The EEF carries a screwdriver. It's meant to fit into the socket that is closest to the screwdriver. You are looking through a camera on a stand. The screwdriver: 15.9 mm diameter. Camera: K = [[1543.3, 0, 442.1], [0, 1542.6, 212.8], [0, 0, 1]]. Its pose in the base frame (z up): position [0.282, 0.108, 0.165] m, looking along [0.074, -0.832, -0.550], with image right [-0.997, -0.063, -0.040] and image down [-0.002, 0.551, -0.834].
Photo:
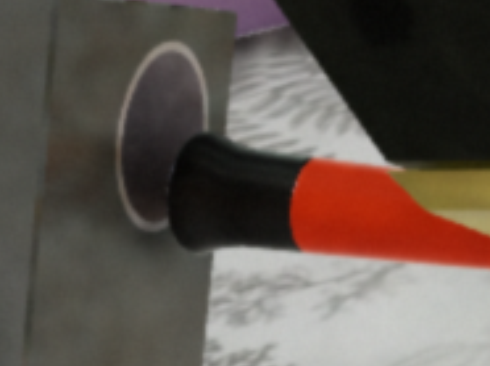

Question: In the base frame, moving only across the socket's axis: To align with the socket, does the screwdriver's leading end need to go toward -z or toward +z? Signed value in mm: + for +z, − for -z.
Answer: 8.4

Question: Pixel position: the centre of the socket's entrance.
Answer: x=164, y=137

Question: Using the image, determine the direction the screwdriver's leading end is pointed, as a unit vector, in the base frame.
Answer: [0.96, -0.29, -0.06]

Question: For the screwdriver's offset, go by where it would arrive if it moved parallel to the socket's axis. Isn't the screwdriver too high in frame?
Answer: No

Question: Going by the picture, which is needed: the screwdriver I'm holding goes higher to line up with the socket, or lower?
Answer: higher

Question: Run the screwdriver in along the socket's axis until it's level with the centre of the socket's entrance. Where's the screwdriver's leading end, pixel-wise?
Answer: x=178, y=188

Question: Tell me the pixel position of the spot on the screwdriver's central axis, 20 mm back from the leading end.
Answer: x=334, y=207

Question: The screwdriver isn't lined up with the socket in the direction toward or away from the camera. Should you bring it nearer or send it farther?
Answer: Nearer

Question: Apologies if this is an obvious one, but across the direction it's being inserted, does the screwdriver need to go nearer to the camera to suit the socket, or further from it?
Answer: nearer

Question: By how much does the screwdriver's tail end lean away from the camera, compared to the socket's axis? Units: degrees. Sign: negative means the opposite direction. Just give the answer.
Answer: -4

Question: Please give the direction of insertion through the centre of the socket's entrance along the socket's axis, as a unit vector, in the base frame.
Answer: [0.97, -0.26, 0.00]

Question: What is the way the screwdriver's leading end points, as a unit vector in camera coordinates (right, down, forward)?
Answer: [-0.93, -0.11, 0.35]

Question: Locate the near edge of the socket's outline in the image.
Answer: x=123, y=129

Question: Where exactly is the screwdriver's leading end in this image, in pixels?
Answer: x=192, y=191

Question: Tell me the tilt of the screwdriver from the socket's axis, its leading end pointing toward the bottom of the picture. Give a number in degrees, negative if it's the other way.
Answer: 2

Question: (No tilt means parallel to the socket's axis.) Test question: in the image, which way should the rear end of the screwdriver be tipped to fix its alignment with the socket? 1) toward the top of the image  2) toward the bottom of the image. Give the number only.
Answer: 2

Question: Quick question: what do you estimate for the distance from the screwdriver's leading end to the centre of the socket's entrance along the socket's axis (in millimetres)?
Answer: 2.1
